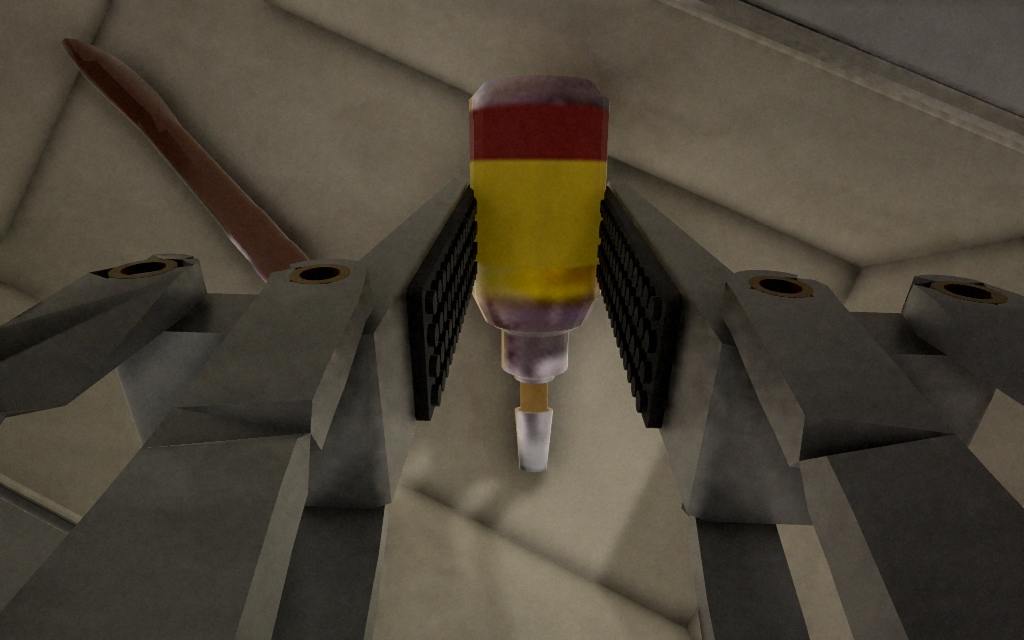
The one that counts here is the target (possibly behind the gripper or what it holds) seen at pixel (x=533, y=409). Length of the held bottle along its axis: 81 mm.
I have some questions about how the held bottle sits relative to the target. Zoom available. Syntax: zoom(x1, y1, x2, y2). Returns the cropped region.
zoom(430, 300, 590, 460)
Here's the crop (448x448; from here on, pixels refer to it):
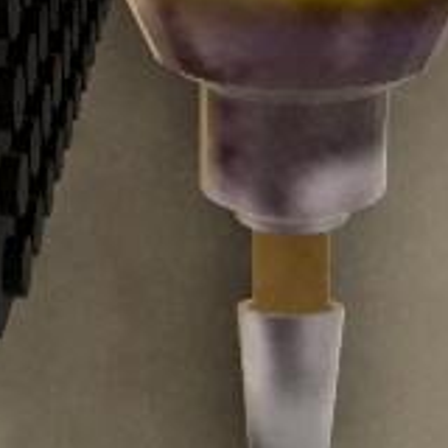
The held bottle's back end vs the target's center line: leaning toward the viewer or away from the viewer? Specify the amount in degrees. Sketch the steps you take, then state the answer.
If it were straight, the held bottle would be seen about 79° from end-on
It's seen about 66° from end-on
Its back end leans 79 - 66 = 13° toward the viewer, so its leading end points away from the viewer
So: Toward, 13°
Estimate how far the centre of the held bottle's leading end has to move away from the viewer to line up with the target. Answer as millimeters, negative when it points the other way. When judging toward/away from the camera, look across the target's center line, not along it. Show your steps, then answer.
Leading end at (291, 298), target at (290, 306)
Gap along the axis ≈ 1.6 mm
Pushed straight in, it lands at (290, 314)
Its miss has a component of 7.9 px toward the viewer
Scale that way ≈ 2.01 px/mm
Offset = 7.9 / 2.01 = 3.9 mm
So: 3.9
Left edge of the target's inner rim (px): (246, 305)
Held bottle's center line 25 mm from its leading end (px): (295, 49)
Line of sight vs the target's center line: 79°
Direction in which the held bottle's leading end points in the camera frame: [-0.01, 0.97, 0.26]
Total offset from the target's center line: 3.9 mm
